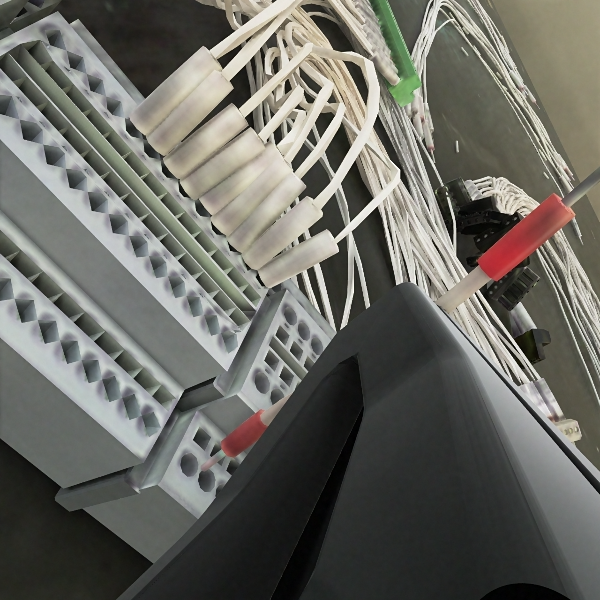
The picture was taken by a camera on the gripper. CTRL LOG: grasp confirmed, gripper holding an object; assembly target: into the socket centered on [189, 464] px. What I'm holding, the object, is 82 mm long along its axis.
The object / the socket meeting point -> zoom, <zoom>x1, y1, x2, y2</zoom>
<zoom>100, 310, 390, 600</zoom>
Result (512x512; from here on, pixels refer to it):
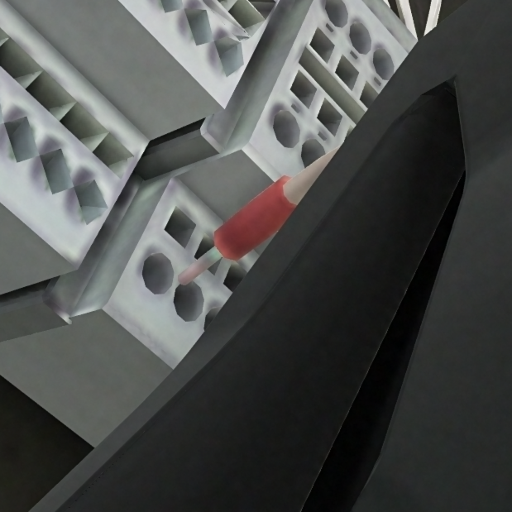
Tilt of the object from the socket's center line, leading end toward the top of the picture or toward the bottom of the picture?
Down
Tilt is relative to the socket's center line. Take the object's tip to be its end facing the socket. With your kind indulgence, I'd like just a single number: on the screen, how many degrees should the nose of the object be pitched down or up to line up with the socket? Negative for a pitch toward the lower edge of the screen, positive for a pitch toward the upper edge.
+14.2°
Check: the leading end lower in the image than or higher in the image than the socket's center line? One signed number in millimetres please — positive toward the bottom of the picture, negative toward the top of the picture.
+1.4
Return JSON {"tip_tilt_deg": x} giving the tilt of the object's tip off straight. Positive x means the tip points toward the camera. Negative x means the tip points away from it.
{"tip_tilt_deg": -2.9}
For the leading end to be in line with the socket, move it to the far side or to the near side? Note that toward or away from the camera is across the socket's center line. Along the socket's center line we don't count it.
Far side
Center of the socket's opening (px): (157, 273)
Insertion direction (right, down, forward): [-0.76, 0.34, 0.56]
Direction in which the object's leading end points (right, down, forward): [-0.64, 0.56, 0.53]
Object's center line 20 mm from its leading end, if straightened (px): (332, 236)
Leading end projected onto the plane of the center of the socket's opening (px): (118, 298)
